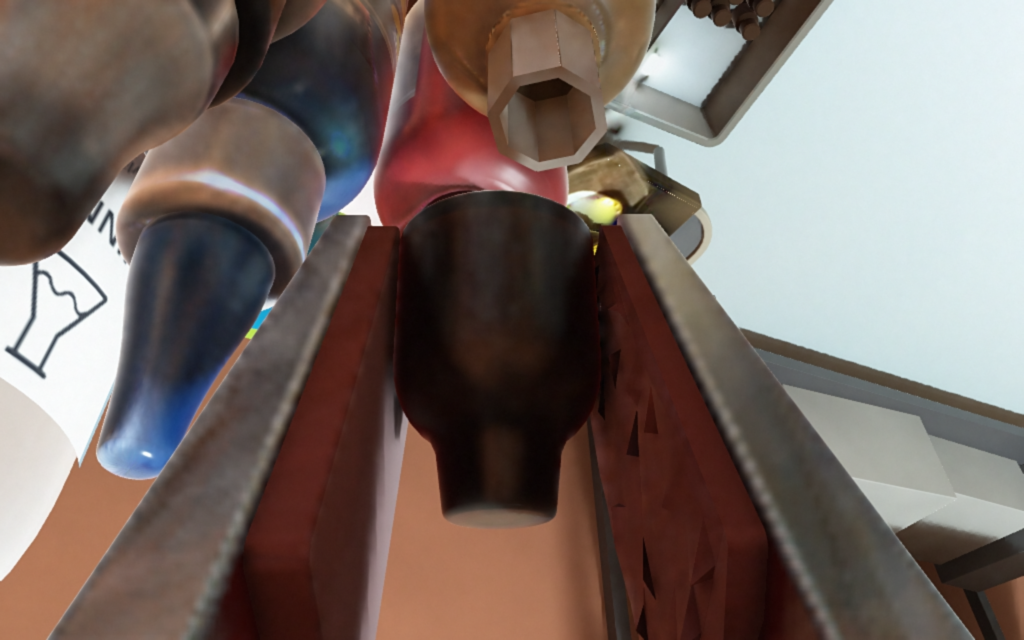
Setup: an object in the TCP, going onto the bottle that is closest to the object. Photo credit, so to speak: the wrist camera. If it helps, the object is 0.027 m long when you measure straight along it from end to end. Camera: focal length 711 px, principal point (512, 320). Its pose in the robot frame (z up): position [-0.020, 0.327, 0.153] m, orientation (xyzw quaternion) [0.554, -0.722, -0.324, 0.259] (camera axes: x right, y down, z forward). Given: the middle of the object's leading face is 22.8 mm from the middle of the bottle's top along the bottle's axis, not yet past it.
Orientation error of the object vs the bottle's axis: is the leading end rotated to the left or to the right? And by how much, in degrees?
right, 0.6°

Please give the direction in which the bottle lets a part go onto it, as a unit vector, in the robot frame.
[0.00, 0.00, -1.00]

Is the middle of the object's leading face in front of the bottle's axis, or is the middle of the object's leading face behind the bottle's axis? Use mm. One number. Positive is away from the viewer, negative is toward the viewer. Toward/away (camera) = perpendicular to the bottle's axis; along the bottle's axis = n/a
-0.9

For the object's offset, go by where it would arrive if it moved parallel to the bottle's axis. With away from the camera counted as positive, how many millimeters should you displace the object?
0.9 mm

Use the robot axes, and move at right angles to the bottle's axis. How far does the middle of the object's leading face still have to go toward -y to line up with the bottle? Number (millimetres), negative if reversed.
5.9

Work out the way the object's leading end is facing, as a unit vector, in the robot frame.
[0.24, -0.06, -0.97]

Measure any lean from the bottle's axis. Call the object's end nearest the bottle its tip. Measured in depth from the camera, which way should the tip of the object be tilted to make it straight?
Away from the camera

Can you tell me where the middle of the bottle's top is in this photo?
(547, 122)

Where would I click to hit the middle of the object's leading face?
(496, 246)

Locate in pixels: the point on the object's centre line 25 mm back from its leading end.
(498, 494)

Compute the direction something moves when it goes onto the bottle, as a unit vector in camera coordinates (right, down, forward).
[-0.01, -0.75, 0.66]

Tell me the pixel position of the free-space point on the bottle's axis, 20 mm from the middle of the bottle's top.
(557, 231)

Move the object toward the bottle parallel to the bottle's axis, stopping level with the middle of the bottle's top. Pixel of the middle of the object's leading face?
(496, 118)

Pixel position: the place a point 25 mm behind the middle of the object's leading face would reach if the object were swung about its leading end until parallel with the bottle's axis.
(496, 466)

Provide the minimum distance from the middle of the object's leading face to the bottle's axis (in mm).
6.3 mm
